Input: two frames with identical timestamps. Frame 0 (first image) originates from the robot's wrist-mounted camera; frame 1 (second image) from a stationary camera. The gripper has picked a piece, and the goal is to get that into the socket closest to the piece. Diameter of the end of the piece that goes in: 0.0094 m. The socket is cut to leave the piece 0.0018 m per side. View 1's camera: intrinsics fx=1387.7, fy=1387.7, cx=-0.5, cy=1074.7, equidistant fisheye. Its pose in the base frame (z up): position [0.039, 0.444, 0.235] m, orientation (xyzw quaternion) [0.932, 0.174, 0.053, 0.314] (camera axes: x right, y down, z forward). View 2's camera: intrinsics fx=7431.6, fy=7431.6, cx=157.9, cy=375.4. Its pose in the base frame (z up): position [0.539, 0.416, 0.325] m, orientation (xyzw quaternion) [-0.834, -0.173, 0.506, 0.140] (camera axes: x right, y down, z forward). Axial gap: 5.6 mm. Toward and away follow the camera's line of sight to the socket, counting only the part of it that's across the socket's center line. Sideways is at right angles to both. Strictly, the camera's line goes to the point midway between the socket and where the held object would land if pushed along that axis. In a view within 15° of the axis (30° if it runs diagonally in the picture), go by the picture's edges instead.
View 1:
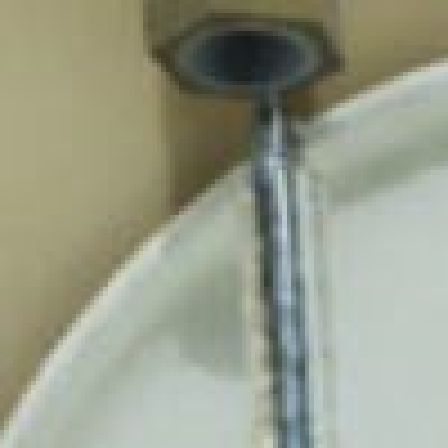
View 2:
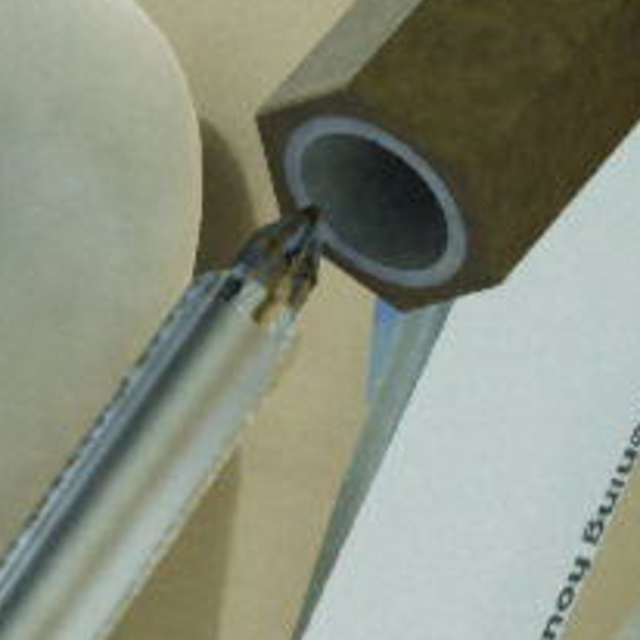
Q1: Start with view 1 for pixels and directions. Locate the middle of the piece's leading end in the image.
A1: [270, 88]
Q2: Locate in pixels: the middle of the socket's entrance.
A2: [247, 59]
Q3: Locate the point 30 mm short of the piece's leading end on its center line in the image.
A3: [290, 345]
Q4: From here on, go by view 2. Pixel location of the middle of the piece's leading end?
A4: [318, 209]
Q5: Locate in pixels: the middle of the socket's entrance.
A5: [374, 202]
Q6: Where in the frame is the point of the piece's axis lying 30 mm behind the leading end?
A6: [121, 497]
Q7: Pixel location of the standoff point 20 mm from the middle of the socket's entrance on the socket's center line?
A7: [225, 372]
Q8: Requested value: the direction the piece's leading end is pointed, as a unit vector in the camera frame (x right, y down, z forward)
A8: [0.47, -0.69, 0.55]
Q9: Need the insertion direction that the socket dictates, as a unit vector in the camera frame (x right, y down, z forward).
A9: [0.55, -0.63, 0.55]
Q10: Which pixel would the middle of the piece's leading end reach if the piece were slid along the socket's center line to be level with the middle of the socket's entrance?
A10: [359, 162]
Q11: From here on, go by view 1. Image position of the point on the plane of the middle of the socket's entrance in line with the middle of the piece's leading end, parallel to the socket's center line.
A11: [266, 45]
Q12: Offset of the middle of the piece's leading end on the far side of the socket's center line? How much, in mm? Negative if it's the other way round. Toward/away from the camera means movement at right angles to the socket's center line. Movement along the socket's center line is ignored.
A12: -2.9
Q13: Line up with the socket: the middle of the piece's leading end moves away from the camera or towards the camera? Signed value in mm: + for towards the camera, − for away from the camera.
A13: -2.9
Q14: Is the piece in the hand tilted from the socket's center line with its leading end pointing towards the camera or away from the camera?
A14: Towards
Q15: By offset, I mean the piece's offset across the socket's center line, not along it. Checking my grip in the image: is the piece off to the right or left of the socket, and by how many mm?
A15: Right, 2.2 mm
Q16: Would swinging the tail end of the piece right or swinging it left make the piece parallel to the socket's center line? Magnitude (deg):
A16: 0 deg
